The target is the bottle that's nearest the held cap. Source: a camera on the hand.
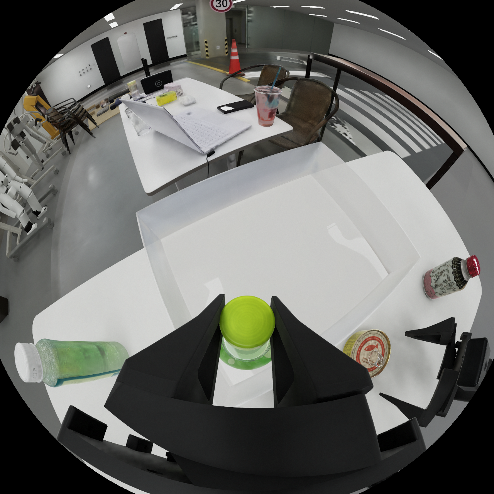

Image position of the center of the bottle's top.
(246, 339)
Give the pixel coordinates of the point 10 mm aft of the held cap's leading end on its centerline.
(247, 321)
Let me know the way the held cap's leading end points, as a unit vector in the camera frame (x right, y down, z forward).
[-0.01, 0.59, 0.81]
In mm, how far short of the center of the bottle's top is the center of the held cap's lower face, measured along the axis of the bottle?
Unclear from nearly end-on: probably 2 to 15 mm. A side view would help.
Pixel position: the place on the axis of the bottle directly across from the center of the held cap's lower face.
(246, 340)
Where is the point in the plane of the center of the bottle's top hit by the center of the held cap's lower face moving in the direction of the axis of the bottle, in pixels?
(247, 325)
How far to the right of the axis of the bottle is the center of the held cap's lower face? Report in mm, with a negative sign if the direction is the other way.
0.3
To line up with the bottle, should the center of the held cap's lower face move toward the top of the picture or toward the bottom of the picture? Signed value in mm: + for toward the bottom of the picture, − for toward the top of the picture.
9.1
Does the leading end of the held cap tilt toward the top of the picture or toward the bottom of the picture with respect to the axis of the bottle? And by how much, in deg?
13° down
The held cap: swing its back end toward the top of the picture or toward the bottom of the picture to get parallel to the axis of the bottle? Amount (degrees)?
13° down
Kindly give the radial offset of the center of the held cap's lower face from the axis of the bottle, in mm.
9.1
